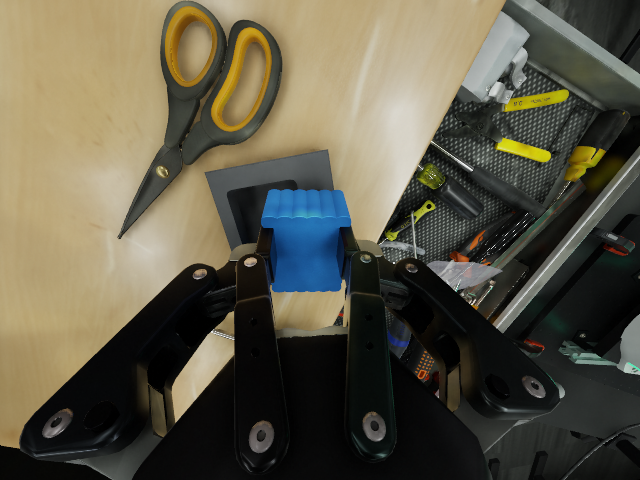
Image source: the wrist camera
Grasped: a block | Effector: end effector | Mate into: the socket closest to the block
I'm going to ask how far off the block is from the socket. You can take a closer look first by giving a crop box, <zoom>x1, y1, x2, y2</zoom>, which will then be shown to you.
<zoom>140, 60, 410, 330</zoom>
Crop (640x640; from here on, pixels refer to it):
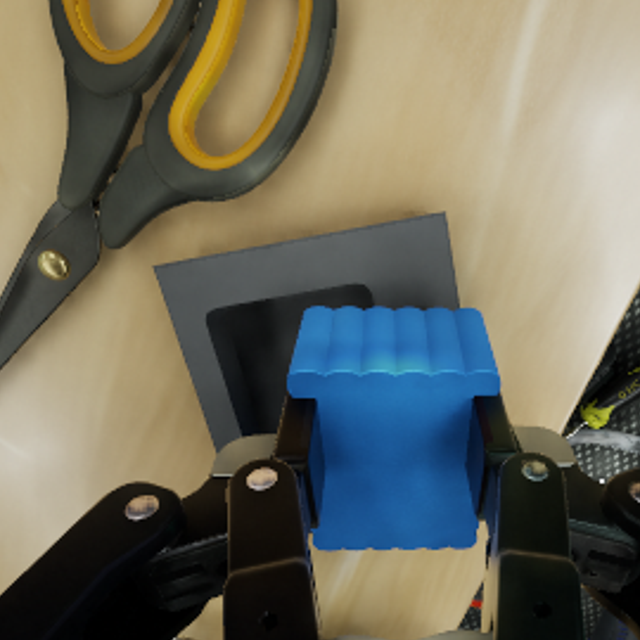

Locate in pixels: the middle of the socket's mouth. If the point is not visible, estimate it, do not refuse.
[314, 403]

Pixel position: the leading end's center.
[395, 403]

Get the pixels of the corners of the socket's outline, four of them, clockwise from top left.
[201, 310], [370, 279], [412, 483], [265, 509]

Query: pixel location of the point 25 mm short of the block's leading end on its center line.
[397, 465]

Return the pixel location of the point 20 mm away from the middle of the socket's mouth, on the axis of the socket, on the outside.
[303, 425]

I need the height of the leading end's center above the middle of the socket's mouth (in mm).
13.4 mm

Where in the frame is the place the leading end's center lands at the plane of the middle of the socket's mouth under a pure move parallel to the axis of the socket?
[395, 390]

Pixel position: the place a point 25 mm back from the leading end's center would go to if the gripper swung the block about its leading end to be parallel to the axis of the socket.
[394, 435]

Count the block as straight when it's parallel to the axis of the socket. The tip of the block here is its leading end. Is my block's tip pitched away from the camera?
No.

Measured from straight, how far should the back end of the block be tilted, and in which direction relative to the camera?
19.5°, toward the camera

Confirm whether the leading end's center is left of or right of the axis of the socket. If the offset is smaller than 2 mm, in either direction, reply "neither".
Right

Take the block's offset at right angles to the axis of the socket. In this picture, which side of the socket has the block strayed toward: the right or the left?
It has strayed toward the right.

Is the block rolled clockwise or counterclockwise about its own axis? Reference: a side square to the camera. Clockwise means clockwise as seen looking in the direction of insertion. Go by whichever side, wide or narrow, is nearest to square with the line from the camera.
Clockwise

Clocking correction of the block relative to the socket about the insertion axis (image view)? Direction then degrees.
CCW 10.9 deg

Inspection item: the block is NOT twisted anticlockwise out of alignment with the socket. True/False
True

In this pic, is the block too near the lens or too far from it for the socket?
Too near

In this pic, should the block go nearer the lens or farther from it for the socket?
Farther

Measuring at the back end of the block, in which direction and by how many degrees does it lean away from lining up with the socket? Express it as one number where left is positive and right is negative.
-7.6°

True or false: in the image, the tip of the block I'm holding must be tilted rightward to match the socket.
True

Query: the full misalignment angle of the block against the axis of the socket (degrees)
20.9 degrees
